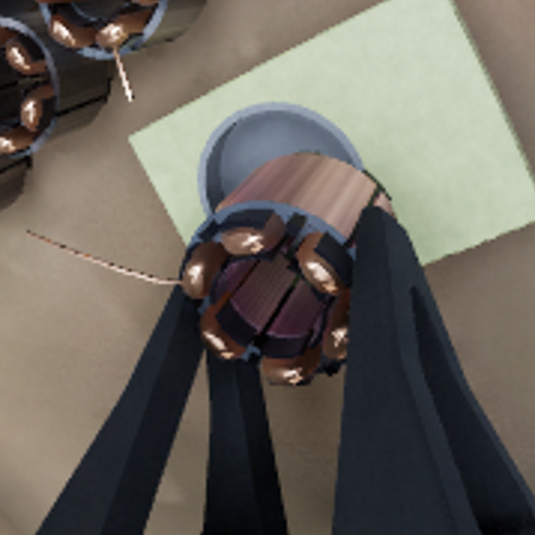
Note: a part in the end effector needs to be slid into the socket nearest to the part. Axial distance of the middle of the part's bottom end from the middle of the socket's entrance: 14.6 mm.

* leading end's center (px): (320, 226)
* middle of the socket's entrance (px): (280, 190)
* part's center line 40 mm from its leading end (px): (251, 331)
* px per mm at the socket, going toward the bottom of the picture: 3.9
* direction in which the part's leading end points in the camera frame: [0.33, -0.37, 0.87]
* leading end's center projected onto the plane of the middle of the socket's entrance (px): (335, 203)
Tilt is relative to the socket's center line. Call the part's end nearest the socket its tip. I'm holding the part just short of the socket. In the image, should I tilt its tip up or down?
Down
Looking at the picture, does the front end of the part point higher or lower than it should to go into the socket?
higher
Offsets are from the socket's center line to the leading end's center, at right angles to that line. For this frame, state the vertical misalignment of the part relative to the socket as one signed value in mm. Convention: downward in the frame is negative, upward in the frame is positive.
-2.0 mm
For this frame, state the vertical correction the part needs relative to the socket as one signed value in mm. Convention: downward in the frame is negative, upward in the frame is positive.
+2.0 mm
